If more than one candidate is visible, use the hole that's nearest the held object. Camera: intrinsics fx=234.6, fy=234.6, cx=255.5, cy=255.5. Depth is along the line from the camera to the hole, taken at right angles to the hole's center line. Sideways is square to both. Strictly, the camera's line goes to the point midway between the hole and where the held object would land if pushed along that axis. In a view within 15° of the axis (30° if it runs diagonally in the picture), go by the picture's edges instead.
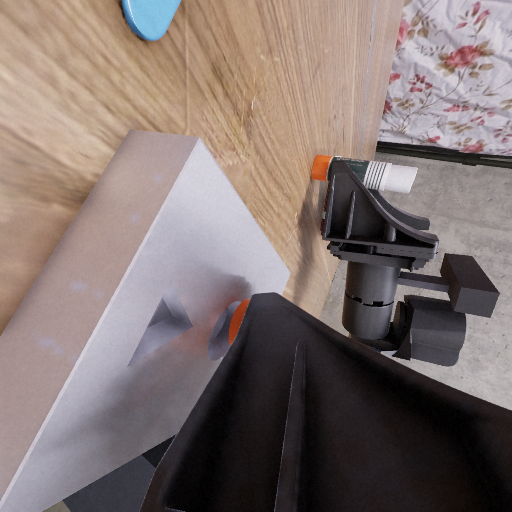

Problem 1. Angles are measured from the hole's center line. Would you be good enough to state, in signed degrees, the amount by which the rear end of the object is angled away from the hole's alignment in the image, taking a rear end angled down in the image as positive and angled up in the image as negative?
-9°
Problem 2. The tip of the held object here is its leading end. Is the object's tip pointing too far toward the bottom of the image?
Yes
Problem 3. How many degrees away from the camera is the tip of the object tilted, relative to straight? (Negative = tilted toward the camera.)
12°
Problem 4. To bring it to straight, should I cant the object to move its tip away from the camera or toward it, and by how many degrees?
Tip toward the camera, 12°
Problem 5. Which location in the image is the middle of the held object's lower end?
(245, 325)
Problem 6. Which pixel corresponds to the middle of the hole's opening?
(227, 330)
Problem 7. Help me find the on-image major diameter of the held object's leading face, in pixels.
57
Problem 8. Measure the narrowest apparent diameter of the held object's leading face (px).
28
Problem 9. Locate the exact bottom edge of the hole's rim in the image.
(212, 360)
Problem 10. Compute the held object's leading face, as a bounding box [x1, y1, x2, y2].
[228, 298, 259, 354]
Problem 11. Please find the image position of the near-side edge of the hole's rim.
(215, 324)
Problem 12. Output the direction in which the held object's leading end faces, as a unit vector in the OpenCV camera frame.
[-0.85, -0.07, 0.52]
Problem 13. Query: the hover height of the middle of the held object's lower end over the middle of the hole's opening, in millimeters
8
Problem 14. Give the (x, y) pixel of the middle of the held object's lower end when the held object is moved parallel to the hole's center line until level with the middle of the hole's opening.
(232, 319)
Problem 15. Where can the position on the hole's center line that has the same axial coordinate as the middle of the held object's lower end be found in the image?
(240, 336)
